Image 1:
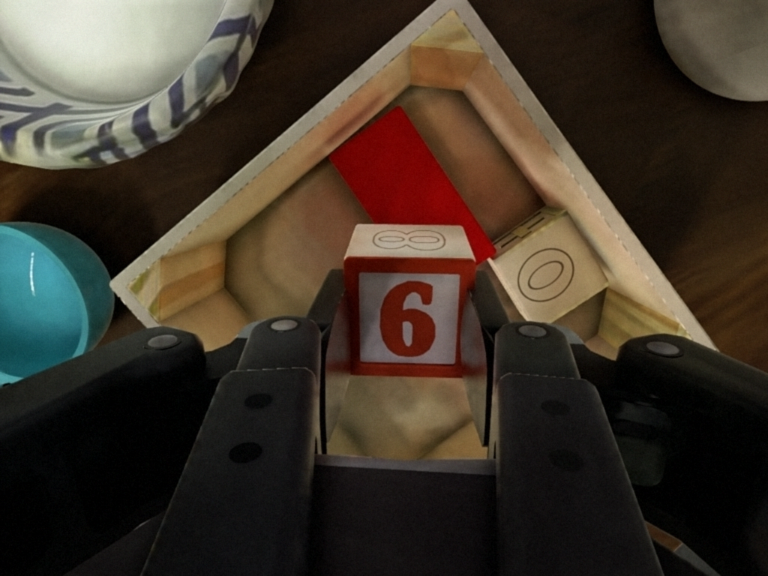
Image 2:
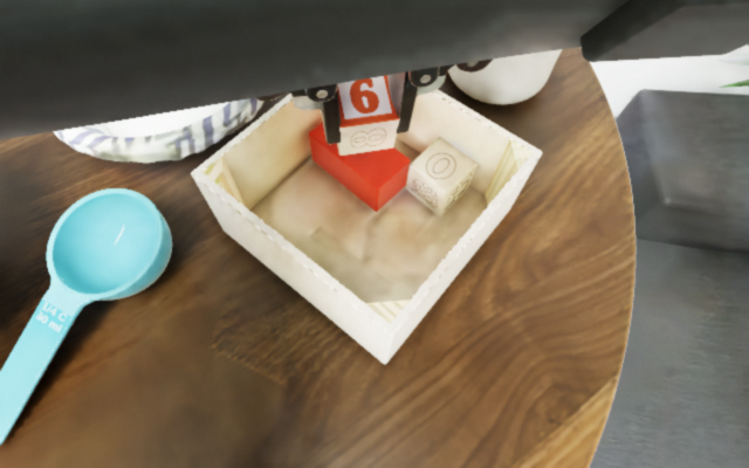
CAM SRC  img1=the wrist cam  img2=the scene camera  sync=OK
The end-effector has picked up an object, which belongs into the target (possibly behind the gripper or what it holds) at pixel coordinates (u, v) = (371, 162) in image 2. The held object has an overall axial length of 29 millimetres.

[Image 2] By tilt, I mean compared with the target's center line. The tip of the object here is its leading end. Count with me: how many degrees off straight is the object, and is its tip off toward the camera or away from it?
10 degrees, away from the camera.
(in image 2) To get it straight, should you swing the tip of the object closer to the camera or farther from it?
closer
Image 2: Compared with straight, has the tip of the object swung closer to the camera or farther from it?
farther
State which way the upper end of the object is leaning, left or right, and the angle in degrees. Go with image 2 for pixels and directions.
Right, 2 degrees
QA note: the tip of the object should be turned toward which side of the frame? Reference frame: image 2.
Right
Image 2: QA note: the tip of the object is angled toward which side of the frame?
Left
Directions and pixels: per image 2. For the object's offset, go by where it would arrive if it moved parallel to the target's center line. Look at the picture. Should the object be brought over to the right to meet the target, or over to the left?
right
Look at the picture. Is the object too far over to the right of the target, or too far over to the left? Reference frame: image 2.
left
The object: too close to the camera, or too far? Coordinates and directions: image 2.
Too far
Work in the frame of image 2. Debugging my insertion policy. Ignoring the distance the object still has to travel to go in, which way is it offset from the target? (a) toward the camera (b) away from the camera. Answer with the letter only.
b
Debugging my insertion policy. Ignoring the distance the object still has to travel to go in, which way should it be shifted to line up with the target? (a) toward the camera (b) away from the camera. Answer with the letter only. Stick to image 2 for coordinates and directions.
a
